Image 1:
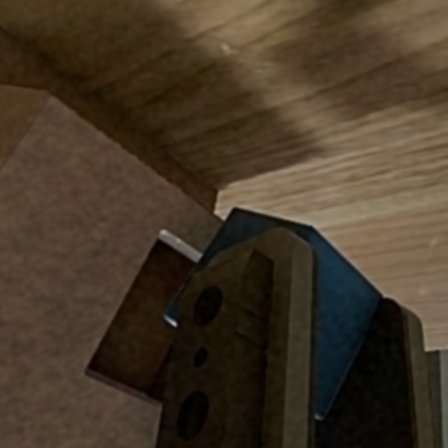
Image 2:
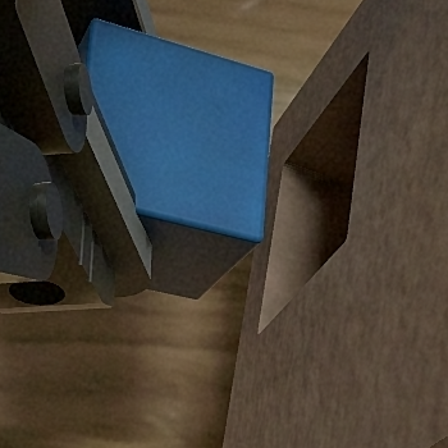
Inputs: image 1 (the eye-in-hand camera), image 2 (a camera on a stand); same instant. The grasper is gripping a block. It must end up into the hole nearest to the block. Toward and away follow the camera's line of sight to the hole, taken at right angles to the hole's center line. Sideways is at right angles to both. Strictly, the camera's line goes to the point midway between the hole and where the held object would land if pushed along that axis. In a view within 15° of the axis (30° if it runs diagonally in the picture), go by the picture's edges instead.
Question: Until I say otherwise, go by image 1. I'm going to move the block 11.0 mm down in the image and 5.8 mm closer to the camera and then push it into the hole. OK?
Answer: No. Swing the block's rear end 7 degrees farther from the camera, pivoting on its leading end. Roll it 6 degrees counterclockwise, as seen from its rear end. Then make that move, and guide it straight in.
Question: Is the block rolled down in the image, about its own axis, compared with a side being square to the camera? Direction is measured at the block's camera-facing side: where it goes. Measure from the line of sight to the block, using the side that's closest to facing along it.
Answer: no
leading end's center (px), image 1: (237,290)
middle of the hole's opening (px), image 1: (174,325)
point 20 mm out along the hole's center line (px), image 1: (239,357)
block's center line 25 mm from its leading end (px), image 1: (317,323)
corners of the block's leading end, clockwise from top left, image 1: (232,204), (303,269), (242,376), (161,315)
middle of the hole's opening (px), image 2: (311,197)
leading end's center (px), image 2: (235,191)
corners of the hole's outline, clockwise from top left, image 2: (369,48), (346,239), (257,335), (283,163)
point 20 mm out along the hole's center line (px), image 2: (169,146)
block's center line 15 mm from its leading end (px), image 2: (132,165)
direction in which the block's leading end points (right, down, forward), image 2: [0.89, 0.16, 0.43]
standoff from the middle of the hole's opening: 7.4 mm
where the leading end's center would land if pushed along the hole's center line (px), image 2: (283,208)
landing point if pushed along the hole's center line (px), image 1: (214,281)
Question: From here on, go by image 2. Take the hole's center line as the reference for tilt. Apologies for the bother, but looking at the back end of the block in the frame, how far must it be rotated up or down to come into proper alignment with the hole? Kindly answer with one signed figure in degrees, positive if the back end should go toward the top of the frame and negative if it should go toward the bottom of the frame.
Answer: +5°
